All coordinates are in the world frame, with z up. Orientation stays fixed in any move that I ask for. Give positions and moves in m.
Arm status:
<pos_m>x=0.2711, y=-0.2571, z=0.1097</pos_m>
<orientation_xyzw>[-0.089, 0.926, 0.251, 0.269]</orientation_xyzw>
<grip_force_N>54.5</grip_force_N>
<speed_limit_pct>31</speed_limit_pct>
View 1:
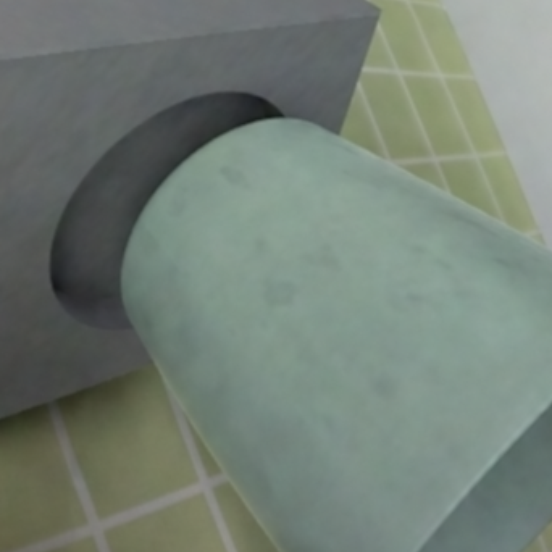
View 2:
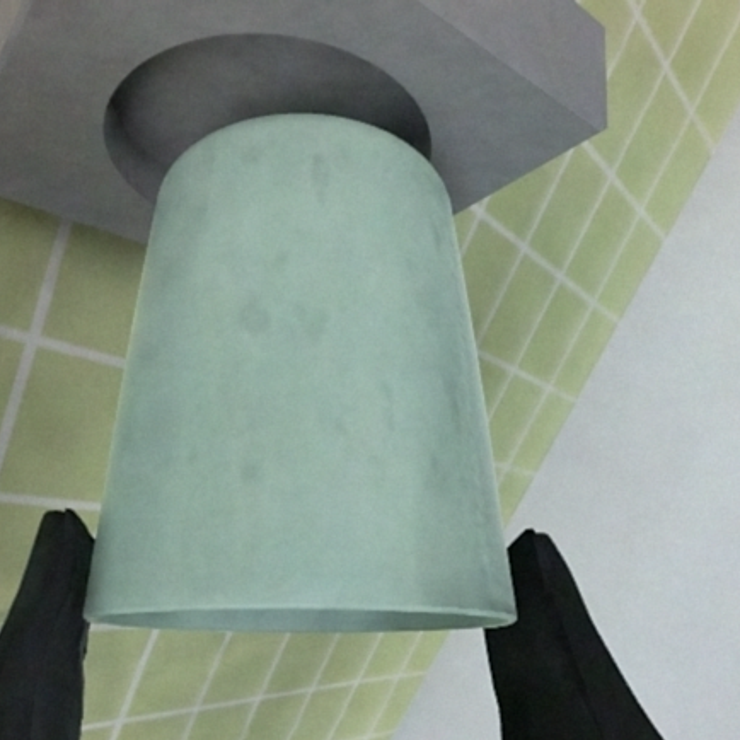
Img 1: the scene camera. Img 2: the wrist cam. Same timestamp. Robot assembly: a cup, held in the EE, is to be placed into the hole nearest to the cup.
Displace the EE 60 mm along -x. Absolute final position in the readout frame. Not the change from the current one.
x=0.2111, y=-0.2571, z=0.1097
